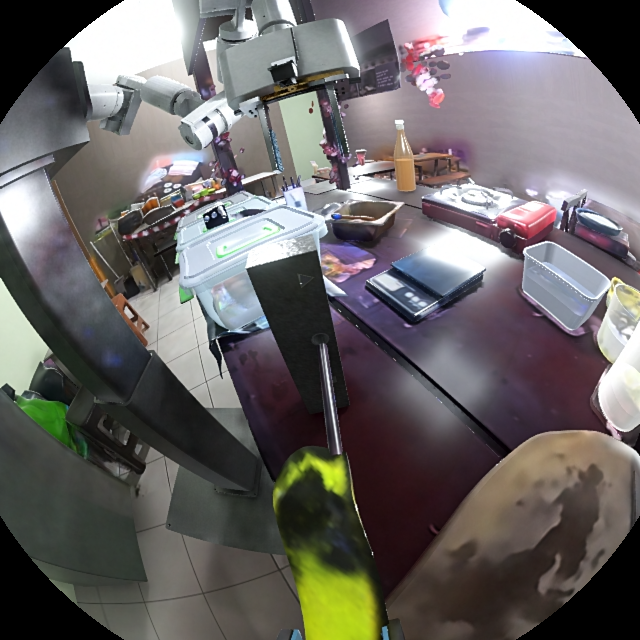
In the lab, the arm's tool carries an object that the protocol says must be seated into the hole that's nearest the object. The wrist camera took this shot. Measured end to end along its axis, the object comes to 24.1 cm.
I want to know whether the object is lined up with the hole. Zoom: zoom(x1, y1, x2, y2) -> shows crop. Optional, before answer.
zoom(270, 300, 370, 400)
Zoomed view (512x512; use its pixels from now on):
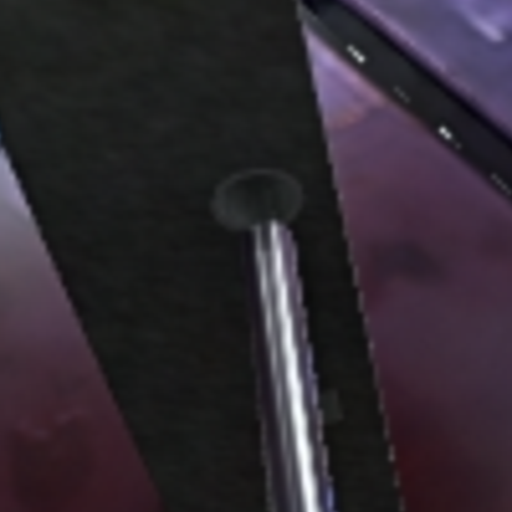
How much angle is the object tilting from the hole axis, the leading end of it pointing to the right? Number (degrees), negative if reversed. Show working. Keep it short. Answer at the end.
Leading end at (266, 240)
50 mm back along its center line: (312, 503)
If it were straight, that would be at (321, 510)
The difference has a component of 7.2 px to the left
At about 7.78 px/mm, that's 7.2 / 7.78 = 0.9 mm
Its tail end leans asin(0.9 / 50) = 1° that way, so its leading end points to the right
Final answer: 1
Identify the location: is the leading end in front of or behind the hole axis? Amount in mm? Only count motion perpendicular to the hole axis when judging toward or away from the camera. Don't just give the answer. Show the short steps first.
Leading end at (266, 240), hole at (257, 201)
Gap along the axis ≈ 6.7 mm
Pushed straight in, it lands at (260, 210)
Its miss has a component of 9.2 px away from the viewer
Scale that way ≈ 4.53 px/mm
Offset = 9.2 / 4.53 = 2.0 mm
Final answer: Behind, 2.0 mm
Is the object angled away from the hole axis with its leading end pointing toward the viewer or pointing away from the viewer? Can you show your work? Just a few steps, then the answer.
Leading end at (266, 240)
50 mm back along its center line: (312, 503)
If it were straight, that would be at (321, 510)
The difference has a component of 9.0 px toward the viewer
At about 4.09 px/mm, that's 9.0 / 4.09 = 2.2 mm
Its tail end leans asin(2.2 / 50) = 3° that way, so its leading end points away from the viewer
Final answer: Away
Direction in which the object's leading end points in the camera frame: [-0.11, -0.60, 0.79]
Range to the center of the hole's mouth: 20.8 cm
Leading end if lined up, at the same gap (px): (263, 231)
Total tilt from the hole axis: 3°
